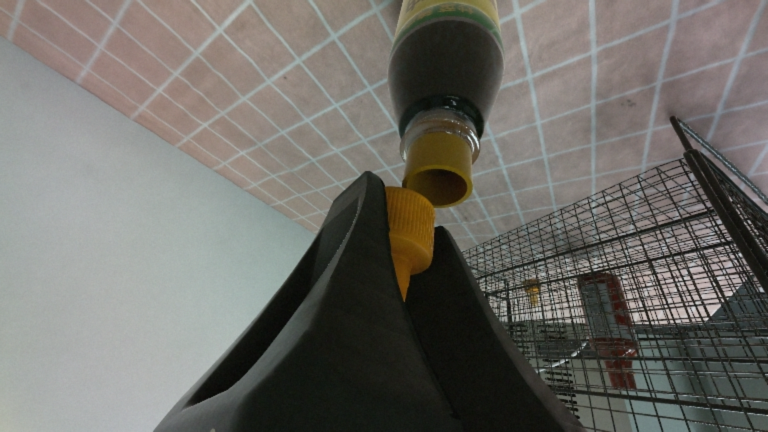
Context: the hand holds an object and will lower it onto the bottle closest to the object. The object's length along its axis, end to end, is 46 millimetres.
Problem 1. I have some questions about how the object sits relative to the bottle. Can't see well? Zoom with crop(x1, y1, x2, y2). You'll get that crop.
crop(340, 90, 540, 290)
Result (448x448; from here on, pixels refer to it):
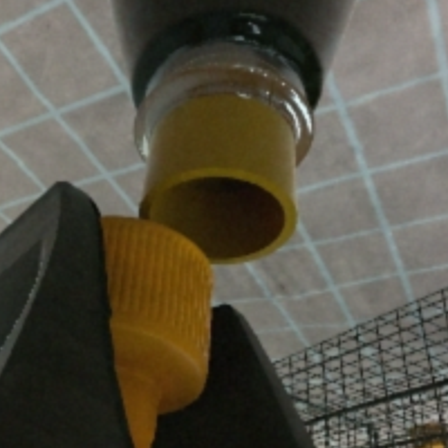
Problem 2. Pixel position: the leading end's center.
(122, 276)
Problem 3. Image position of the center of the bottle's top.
(215, 221)
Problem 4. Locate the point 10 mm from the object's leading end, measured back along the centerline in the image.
(115, 325)
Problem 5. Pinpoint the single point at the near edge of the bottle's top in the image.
(227, 167)
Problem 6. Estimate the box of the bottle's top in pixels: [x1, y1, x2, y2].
[138, 168, 296, 264]
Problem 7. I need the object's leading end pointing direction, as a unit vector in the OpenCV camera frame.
[0.13, -0.79, 0.60]
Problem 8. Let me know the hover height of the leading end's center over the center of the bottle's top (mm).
6.5
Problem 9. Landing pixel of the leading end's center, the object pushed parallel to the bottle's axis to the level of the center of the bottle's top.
(126, 246)
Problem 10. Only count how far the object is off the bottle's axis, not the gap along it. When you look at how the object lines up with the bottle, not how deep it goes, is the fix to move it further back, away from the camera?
No
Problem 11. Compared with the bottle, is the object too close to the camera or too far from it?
Too far
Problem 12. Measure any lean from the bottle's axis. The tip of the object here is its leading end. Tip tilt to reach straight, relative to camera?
6° toward the camera.
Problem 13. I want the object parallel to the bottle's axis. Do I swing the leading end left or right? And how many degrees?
1 degree right
